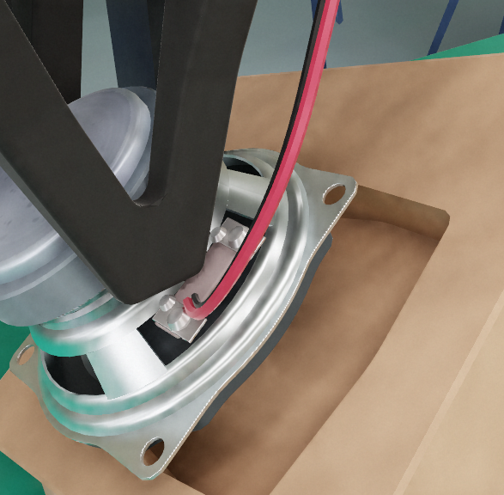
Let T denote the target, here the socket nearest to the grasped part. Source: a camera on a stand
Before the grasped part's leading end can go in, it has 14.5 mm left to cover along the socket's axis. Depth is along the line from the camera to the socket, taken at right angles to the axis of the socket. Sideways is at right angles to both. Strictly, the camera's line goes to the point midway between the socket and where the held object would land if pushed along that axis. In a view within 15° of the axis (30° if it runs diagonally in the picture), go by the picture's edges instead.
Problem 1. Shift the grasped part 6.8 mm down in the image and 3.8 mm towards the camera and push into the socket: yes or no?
No. That move goes the wrong way. Swing the grasped part's back end 3° away from the camera, pivoting on its leading end. Move the grasped part 6.8 mm up in the image and 3.8 mm towards the camera. Then push it straight in.
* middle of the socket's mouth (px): (255, 313)
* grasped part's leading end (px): (179, 290)
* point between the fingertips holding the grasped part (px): (93, 256)
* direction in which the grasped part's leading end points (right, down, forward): [0.52, 0.58, 0.62]
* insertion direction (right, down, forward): [0.54, 0.61, 0.58]
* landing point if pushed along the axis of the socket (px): (224, 331)
